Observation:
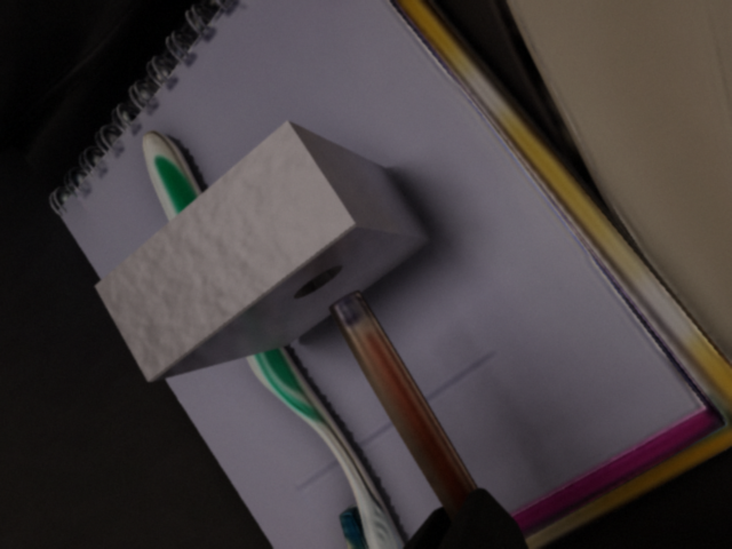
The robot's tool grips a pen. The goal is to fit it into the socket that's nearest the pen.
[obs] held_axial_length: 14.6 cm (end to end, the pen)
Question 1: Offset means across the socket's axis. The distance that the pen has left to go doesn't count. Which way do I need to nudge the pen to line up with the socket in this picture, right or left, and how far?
Left, 3.1 mm

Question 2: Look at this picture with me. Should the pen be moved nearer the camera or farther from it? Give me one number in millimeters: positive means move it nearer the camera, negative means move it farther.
+2.4 mm

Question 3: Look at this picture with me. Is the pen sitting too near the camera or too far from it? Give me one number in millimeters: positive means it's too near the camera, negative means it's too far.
-2.4 mm

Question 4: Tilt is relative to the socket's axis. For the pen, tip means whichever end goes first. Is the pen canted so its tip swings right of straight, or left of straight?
Right
